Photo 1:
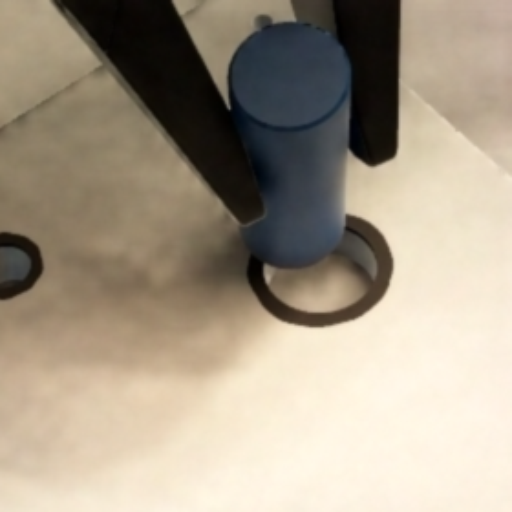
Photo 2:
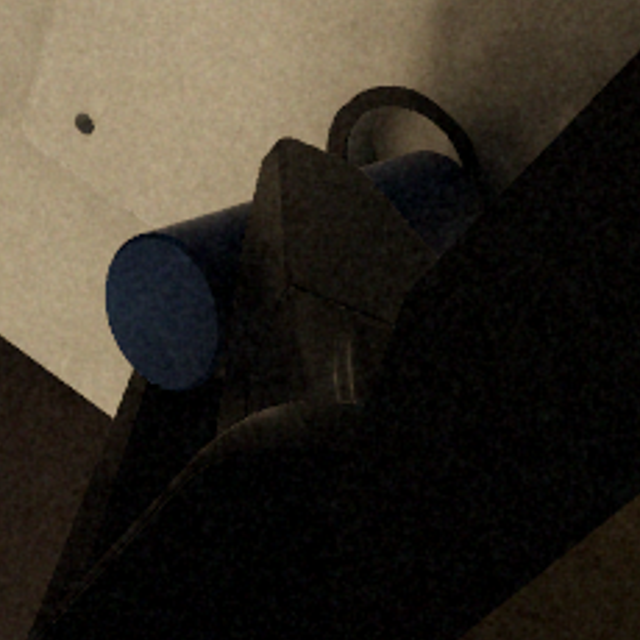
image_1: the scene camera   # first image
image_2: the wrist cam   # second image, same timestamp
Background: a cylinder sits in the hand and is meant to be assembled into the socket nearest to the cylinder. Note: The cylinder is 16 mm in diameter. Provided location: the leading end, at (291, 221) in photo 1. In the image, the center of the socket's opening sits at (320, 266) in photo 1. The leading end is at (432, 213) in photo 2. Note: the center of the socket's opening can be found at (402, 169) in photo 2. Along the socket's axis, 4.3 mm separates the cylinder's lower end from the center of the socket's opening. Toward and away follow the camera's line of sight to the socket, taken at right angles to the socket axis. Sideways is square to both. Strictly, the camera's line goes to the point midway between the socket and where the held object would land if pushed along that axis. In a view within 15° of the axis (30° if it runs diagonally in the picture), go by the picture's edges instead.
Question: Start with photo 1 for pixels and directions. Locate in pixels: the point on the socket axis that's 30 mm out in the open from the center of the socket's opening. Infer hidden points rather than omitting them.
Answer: (316, 140)
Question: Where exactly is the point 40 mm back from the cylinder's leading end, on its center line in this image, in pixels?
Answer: (289, 105)
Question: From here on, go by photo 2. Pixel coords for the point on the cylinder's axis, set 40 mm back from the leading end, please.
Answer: (220, 291)
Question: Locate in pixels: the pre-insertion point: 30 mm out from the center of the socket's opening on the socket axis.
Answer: (280, 277)
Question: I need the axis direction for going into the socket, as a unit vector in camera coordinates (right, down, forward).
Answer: [0.48, -0.40, 0.78]
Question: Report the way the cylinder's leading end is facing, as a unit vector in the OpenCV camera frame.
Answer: [0.59, -0.17, 0.79]
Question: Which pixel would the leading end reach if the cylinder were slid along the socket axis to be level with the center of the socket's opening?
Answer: (447, 199)
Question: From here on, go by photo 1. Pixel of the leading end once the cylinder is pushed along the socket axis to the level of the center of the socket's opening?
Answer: (292, 238)
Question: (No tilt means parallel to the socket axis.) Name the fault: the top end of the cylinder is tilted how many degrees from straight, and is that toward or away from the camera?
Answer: 14 degrees toward the camera
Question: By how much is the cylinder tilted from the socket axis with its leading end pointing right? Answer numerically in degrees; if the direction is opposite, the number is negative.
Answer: -1
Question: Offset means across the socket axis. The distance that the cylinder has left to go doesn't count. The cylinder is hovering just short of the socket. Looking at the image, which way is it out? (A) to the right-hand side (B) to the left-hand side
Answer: B
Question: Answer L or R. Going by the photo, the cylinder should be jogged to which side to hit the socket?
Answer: R
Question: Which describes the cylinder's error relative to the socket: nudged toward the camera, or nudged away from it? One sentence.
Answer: It's nudged away from the camera.
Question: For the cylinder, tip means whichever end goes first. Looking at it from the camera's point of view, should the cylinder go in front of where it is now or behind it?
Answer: front
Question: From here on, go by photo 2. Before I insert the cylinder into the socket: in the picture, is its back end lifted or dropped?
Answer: Lifted
